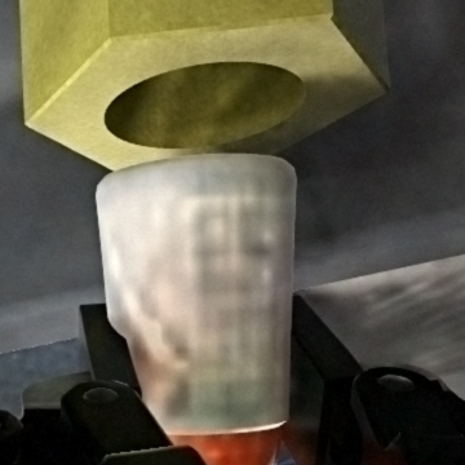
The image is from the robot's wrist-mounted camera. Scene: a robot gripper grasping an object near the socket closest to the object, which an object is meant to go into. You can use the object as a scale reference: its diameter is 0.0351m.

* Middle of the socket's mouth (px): (202, 110)
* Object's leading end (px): (193, 171)
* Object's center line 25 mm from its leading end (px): (197, 310)
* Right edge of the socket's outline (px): (305, 95)
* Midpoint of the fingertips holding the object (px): (184, 348)
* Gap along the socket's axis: 14 mm
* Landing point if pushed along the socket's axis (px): (188, 98)
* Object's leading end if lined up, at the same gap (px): (206, 180)
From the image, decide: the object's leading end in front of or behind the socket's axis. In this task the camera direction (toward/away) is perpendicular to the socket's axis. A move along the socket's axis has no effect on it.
In front
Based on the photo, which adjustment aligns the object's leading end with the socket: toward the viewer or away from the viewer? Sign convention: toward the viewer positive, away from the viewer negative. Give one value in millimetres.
-6
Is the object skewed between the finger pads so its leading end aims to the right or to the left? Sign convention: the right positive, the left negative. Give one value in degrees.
0.0
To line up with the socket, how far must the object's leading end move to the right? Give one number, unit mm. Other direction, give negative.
2
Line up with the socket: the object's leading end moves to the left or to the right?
Right
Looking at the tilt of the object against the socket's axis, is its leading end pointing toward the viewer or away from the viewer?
Toward
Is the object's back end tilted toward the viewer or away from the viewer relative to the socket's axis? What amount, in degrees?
Away, 9.8°
